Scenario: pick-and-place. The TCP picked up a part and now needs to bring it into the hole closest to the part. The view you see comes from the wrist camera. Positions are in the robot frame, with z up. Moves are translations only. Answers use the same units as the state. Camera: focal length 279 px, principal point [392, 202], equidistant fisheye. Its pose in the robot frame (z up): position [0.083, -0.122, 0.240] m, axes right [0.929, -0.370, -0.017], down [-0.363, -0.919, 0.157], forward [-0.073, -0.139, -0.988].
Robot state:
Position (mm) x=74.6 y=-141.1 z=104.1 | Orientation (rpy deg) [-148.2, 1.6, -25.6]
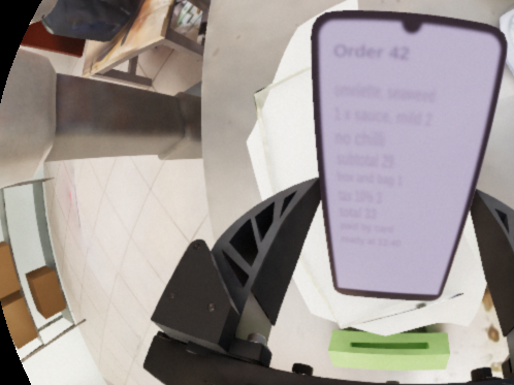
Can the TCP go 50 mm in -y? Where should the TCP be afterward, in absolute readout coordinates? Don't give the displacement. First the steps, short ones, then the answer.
Now at x=74.6 y=-141.1 z=104.1
Move by x=0.0 y=-50.0 z=0.0
x: 74.6 + 0.0 = 74.6
y: -141.1 - 50.0 = -191.1
z: 104.1 + 0.0 = 104.1
So: x=74.6 y=-191.1 z=104.1
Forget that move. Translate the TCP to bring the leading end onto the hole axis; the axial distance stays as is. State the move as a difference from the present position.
x=2.0 y=4.1 z=-12.7
